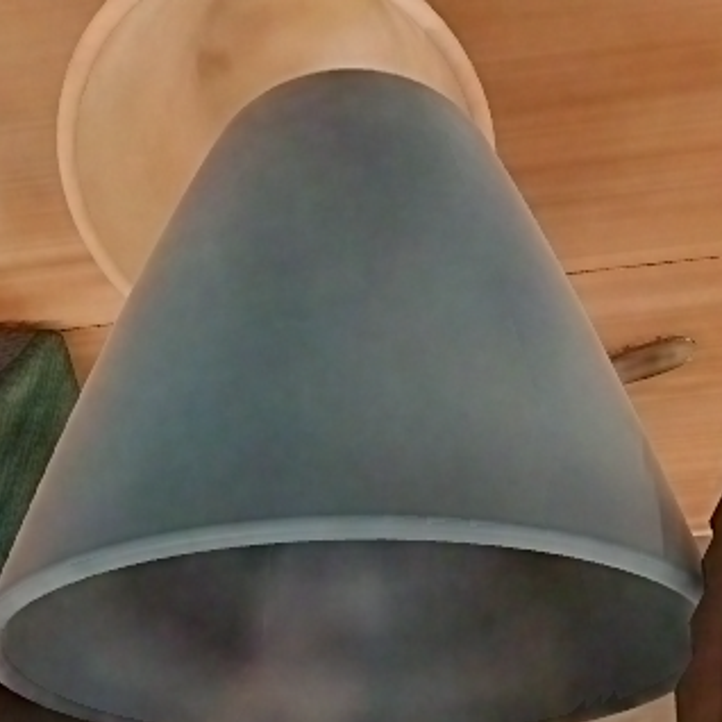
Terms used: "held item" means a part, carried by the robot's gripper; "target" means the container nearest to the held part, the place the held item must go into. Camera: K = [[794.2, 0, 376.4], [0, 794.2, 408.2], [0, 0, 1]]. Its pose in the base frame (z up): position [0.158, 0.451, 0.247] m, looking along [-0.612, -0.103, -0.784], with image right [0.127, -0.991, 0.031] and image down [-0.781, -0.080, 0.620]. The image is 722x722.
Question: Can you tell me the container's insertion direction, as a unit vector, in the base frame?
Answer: [0.00, 0.00, -1.00]
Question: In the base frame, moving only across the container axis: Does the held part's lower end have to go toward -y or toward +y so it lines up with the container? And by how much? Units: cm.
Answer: 1.36 cm +y
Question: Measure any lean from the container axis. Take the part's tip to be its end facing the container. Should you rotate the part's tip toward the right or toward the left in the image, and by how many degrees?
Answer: Toward the right, 2°
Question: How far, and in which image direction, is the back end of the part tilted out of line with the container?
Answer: 2° to the right
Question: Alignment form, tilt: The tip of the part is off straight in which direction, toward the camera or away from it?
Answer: The tip is off straight by 18° toward the camera.
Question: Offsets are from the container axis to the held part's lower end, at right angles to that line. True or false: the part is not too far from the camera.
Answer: True
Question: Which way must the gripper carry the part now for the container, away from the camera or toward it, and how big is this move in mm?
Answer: Away from the camera, 12.2 mm.
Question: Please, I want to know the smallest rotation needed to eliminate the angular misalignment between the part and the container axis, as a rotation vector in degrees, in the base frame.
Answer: [-2, 18, 0]
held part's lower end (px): [353, 190]
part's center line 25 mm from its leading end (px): [354, 300]
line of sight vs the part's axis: 41°
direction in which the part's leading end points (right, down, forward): [-0.02, -0.83, 0.55]
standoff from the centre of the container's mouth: 2.56 cm
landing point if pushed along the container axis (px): [352, 138]
